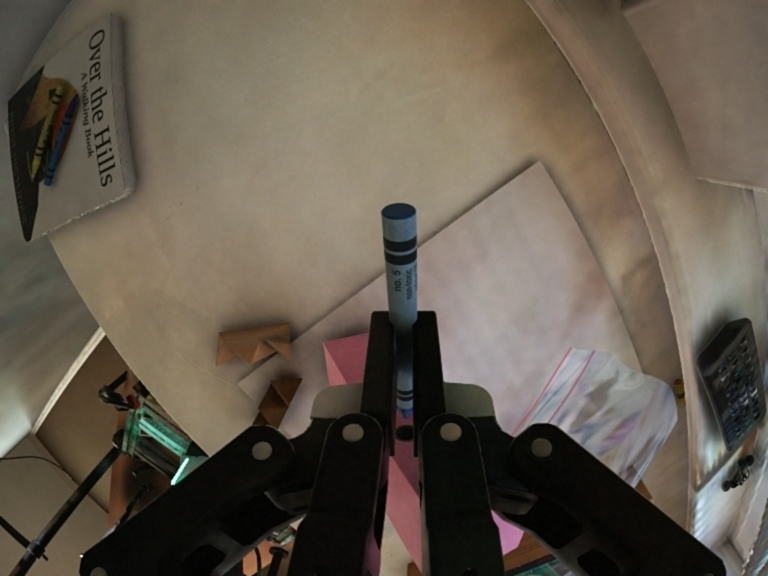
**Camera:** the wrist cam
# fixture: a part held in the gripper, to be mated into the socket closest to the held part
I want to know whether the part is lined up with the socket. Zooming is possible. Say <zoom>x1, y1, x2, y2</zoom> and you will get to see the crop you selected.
<zoom>340, 340, 470, 470</zoom>
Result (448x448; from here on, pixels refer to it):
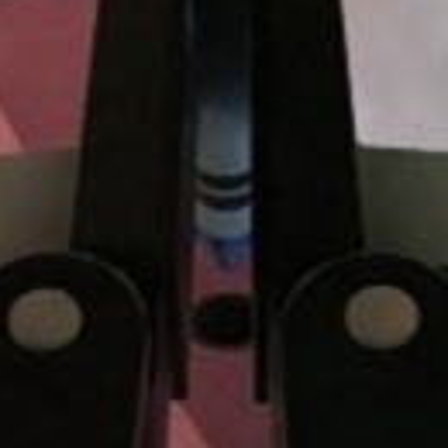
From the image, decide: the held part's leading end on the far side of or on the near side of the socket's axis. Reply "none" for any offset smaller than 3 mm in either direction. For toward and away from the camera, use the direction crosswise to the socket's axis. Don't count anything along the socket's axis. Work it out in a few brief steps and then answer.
Leading end at [229, 264], socket at [229, 320]
Gap along the axis ≈ 9.4 mm
Pushed straight in, it lands at [230, 321]
Its miss has a component of 1.1 px to the near side
Scale that way ≈ 5.34 px/mm
Offset = 1.1 / 5.34 = 0.2 mm
Answer: none
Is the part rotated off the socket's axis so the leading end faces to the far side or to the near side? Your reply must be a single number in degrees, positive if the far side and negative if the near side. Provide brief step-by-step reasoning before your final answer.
If it were straight, the part would be seen about 50° from end-on
It's seen about 29° from end-on
Its tail end leans 50 - 29 = 21° to the near side, so its leading end points to the far side
Answer: 21
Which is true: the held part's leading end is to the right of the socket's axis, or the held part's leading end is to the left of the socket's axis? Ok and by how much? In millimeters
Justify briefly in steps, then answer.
Leading end at [229, 264], socket at [229, 320]
Gap along the axis ≈ 9.4 mm
Pushed straight in, it lands at [230, 321]
Its miss has a component of 1.6 px right
Scale that way ≈ 8.16 px/mm
Offset = 1.6 / 8.16 = 0.2 mm
Answer: 0.2 mm right
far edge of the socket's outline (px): [228, 297]
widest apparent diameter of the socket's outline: 72 px
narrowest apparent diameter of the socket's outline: 47 px
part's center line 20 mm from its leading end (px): [226, 172]
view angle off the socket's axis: 48°
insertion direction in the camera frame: [0.05, 0.95, 0.32]
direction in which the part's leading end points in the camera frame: [0.06, 0.77, 0.64]
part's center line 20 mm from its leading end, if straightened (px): [225, 125]
